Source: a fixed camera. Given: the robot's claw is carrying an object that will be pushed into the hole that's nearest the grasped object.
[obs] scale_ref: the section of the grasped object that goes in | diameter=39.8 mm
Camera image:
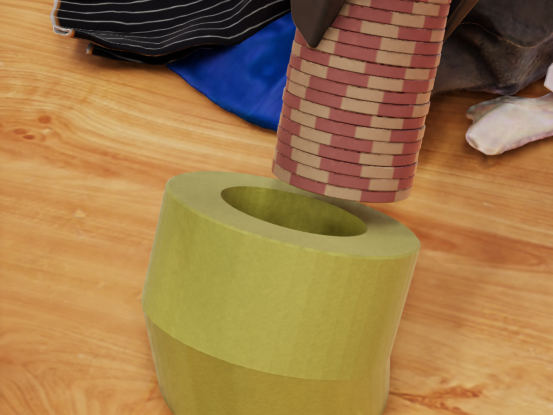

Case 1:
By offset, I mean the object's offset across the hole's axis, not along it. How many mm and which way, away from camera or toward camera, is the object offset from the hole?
9.6 mm away from the camera.

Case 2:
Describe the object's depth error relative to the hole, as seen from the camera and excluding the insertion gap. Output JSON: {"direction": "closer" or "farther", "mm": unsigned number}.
{"direction": "farther", "mm": 9.6}

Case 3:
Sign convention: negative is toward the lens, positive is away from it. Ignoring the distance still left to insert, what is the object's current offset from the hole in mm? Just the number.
9.6

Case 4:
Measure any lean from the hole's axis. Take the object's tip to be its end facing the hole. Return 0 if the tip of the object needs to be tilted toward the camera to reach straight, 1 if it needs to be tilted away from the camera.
0

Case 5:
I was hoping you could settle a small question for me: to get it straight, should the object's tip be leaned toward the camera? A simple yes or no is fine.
Yes

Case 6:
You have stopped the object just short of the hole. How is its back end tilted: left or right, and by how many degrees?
Left, 4°

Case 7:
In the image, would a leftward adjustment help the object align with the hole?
Yes
